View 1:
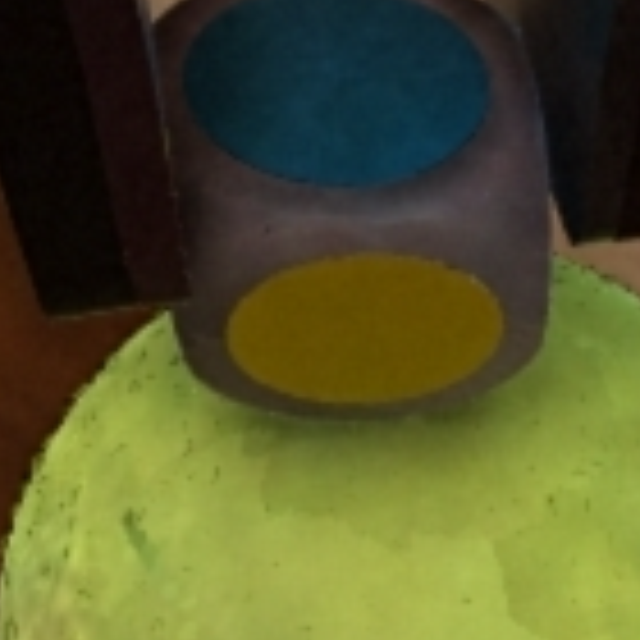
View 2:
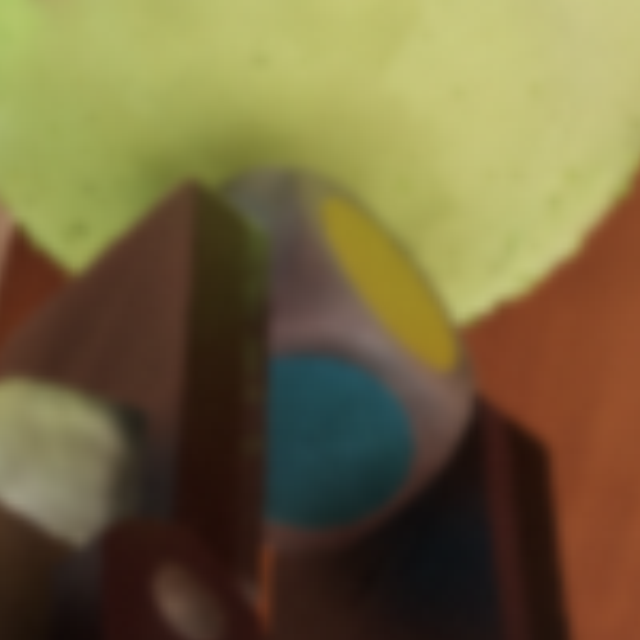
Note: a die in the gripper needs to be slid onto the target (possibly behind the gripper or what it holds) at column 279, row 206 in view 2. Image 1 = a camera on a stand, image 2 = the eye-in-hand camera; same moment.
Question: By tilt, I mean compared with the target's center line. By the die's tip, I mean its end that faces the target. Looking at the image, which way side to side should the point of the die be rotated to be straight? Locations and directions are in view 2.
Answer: Right
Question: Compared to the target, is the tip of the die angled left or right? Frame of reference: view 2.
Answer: Left.
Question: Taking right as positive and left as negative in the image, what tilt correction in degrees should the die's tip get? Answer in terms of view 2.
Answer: 5°
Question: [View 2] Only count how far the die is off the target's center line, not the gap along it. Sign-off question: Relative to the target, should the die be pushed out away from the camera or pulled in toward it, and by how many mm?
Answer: In toward the camera, 4.7 mm
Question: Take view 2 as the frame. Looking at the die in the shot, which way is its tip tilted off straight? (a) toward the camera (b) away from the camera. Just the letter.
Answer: b
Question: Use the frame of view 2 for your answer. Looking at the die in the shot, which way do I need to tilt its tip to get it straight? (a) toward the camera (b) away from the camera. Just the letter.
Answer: a
